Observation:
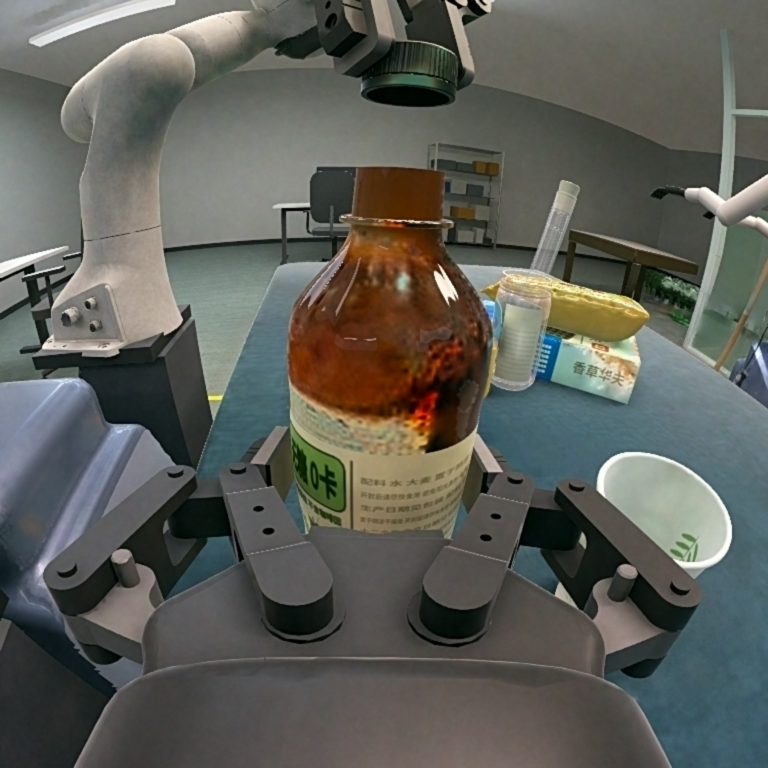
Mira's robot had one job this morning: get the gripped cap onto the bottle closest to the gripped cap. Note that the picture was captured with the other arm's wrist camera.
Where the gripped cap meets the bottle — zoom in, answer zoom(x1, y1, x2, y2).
zoom(300, 10, 480, 190)
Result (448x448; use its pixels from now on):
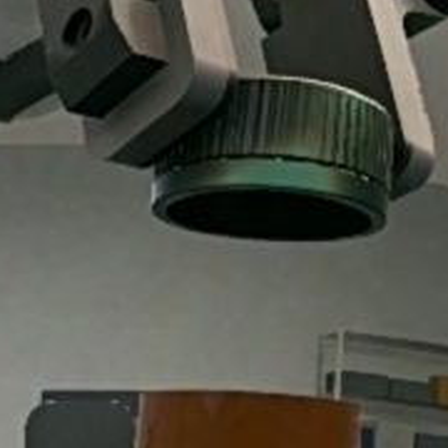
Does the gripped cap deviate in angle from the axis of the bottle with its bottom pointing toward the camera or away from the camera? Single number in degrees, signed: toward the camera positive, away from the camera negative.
1
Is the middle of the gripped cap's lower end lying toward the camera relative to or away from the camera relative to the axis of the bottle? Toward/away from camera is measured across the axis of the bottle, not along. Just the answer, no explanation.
away
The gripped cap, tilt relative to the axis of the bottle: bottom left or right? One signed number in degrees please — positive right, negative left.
0
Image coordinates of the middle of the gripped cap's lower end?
(269, 217)
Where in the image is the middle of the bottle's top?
(251, 397)
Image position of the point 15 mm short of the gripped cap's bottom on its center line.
(274, 118)
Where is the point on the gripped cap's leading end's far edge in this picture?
(267, 241)
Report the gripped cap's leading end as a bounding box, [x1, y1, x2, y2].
[150, 185, 387, 242]
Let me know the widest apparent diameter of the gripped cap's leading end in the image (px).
237 px
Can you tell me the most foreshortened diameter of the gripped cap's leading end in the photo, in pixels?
55 px
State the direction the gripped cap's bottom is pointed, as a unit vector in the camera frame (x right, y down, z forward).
[-0.05, 0.88, 0.47]
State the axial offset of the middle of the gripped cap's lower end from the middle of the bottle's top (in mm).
26.8 mm
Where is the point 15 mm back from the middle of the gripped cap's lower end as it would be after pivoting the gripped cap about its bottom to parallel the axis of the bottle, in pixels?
(273, 118)
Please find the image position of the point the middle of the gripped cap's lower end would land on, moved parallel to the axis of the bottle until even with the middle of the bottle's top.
(259, 405)
